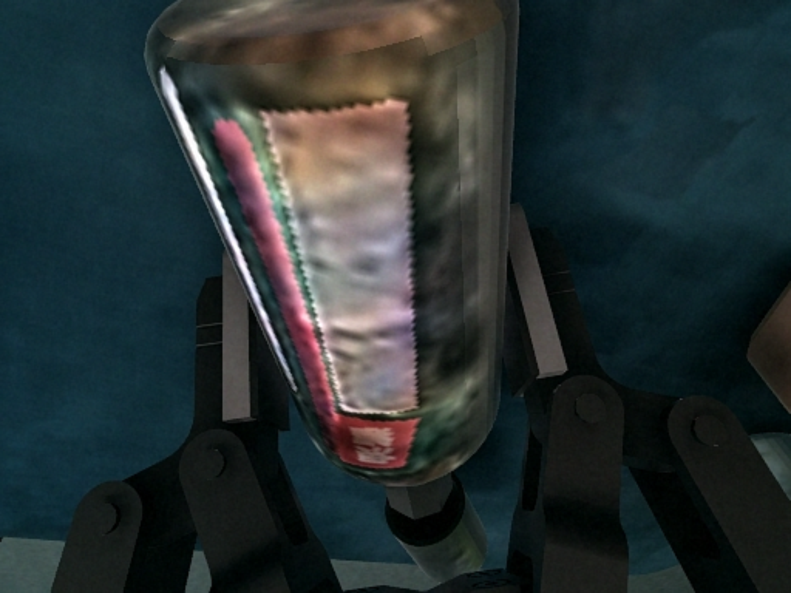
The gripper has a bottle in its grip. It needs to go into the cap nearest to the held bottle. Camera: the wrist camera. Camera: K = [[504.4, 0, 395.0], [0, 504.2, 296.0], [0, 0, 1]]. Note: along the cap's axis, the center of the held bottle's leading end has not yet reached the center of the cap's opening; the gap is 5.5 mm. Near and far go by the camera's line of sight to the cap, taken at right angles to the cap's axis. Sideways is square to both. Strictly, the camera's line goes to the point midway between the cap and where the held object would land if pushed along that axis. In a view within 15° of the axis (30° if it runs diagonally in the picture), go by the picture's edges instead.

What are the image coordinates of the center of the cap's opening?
[424, 503]
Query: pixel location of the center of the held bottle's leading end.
[417, 484]
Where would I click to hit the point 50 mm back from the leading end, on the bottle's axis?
[401, 396]
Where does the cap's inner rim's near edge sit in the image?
[443, 532]
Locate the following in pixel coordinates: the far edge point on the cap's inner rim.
[407, 476]
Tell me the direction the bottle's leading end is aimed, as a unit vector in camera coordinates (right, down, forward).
[0.11, 0.71, 0.69]
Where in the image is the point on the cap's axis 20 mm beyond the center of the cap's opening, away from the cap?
[404, 472]
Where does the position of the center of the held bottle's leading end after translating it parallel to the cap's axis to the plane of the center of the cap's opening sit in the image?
[423, 492]
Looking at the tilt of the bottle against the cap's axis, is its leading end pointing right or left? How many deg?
Left, 10°
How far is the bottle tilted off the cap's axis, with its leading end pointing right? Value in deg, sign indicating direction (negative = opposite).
-10
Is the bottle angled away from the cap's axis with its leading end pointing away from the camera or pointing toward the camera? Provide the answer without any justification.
Away
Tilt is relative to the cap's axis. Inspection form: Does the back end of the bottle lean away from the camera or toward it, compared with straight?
The back end leans 9° toward the camera.
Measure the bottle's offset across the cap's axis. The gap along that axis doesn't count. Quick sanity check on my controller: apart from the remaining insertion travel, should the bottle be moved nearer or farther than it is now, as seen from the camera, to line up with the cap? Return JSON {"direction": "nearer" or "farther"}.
{"direction": "nearer"}
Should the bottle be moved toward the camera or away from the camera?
toward the camera
